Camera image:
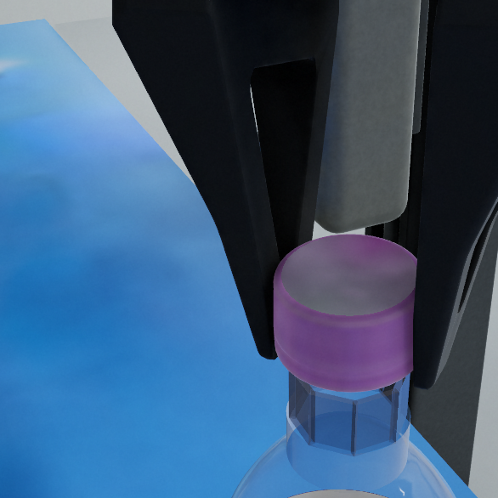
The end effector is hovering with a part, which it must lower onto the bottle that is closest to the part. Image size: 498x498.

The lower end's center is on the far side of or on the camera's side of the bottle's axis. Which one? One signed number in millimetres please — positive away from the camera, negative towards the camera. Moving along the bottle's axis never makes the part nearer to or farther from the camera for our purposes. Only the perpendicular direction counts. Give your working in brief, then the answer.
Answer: Lower end at (349, 341), bottle at (349, 366)
Gap along the axis ≈ 6.0 mm
Pushed straight on, it lands at (348, 365)
Its miss has a component of 1.1 px away from the camera
Scale that way ≈ 2.94 px/mm
Offset = 1.1 / 2.94 = 0.4 mm
Answer: +0.4

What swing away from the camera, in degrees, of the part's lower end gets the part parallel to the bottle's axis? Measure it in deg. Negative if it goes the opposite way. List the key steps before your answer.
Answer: If it were straight, the part would be seen about 55° from end-on
It's seen about 50° from end-on
Its tail end leans 55 - 50 = 5° towards the camera, so its lower end points away from the camera
Answer: -5
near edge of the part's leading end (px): (347, 393)
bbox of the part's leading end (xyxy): [274, 295, 425, 393]
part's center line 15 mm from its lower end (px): (349, 281)
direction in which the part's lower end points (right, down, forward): [0.07, 0.82, 0.57]
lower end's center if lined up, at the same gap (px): (350, 342)
